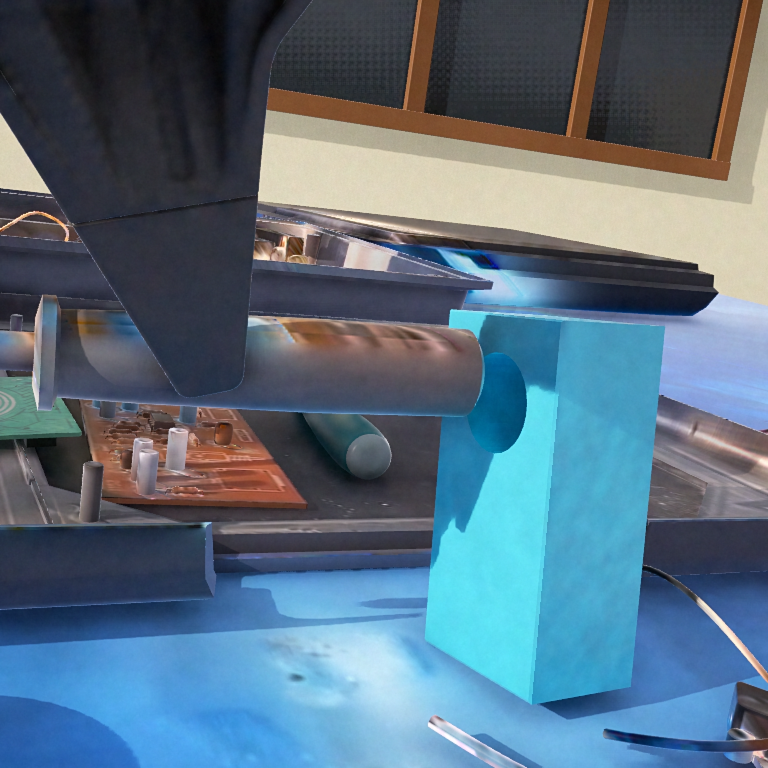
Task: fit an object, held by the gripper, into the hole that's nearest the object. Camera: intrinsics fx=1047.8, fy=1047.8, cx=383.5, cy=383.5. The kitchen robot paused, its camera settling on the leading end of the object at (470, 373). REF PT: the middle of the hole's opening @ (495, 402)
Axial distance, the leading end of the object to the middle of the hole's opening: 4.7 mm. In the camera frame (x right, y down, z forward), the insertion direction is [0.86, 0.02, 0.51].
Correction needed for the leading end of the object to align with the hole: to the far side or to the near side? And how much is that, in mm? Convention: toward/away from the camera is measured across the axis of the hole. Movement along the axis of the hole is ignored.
Near side, 2 mm
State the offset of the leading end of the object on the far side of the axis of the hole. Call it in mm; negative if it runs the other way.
2
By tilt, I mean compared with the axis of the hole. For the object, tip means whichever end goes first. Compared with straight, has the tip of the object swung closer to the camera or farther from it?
closer
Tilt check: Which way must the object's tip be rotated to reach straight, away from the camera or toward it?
The tip must be rotated 12° away from the camera.
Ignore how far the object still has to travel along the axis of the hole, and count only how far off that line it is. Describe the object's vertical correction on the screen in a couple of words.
Move it down
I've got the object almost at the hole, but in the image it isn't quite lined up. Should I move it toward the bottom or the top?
bottom
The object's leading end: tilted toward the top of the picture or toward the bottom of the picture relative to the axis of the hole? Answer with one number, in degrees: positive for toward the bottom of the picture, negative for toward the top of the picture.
1
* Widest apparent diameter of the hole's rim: 101 px
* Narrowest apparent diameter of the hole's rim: 61 px
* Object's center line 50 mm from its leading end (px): (216, 360)
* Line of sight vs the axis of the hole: 53°
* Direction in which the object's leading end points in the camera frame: [0.94, 0.04, 0.33]
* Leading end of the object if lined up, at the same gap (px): (475, 402)
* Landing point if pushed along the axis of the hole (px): (490, 373)
